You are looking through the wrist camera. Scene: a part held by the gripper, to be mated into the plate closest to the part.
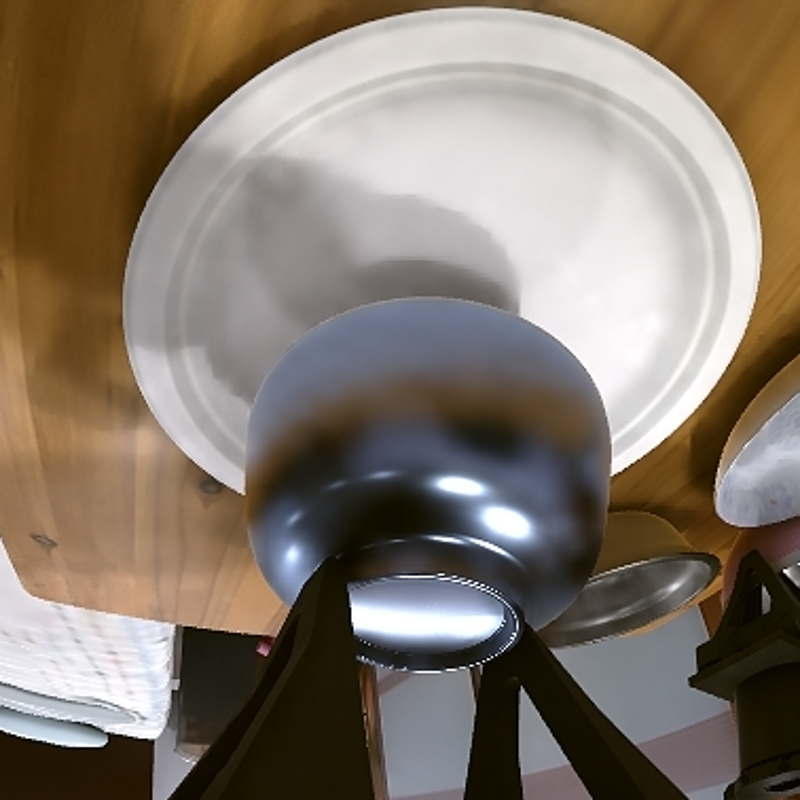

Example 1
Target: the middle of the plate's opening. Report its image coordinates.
(469, 367)
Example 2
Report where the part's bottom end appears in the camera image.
(428, 461)
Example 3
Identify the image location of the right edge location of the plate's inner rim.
(728, 311)
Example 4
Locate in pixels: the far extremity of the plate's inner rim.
(491, 511)
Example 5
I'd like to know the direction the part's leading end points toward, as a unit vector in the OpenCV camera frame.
[0.07, -0.61, 0.79]
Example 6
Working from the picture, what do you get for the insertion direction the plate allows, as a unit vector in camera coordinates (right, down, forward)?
[-0.10, -0.74, 0.67]
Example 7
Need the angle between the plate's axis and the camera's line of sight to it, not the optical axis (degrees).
46
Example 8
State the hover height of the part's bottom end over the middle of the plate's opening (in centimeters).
3.37
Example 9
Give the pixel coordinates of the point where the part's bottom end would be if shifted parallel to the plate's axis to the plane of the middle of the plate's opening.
(415, 384)
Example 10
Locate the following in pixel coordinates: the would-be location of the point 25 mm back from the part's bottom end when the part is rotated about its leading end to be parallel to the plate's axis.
(439, 530)
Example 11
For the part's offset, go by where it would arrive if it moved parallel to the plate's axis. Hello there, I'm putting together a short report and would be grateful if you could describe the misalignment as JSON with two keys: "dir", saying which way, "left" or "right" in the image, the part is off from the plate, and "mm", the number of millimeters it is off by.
{"dir": "left", "mm": 20.0}
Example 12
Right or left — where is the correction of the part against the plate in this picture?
Right
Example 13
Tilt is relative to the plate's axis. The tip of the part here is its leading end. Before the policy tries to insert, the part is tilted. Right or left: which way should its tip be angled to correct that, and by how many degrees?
Left, 7 degrees
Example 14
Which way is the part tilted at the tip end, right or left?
Right
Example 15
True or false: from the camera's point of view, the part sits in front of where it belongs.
False
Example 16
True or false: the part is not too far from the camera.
False
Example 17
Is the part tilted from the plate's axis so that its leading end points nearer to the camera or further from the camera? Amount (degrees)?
12° further
